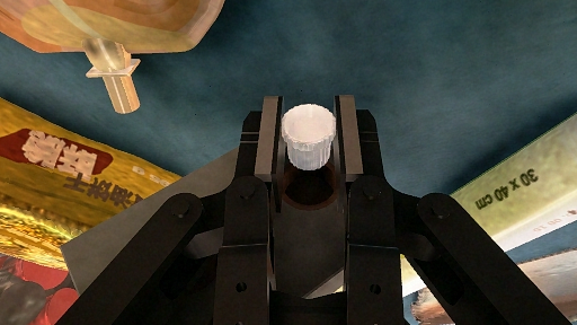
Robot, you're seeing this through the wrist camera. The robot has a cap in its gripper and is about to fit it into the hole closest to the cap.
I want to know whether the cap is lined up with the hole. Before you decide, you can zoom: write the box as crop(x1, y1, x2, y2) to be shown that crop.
crop(240, 110, 380, 250)
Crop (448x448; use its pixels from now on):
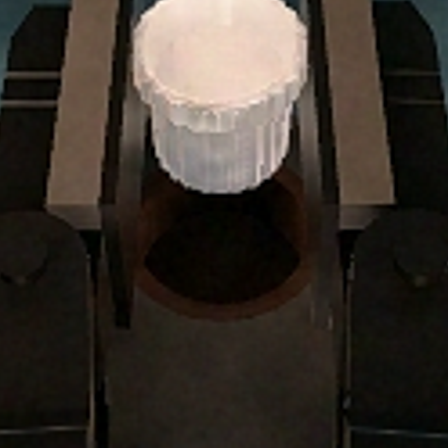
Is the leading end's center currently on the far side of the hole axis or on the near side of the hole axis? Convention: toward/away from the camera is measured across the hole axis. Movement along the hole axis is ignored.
far side
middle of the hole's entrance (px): (221, 231)
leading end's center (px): (221, 143)
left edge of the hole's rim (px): (135, 232)
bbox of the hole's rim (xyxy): [135, 163, 307, 304]
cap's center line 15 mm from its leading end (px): (219, 58)
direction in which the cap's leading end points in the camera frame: [0.05, 0.61, 0.79]
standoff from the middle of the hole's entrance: 11 mm
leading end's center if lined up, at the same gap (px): (220, 176)
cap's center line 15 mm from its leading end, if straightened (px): (219, 58)
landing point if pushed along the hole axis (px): (221, 199)
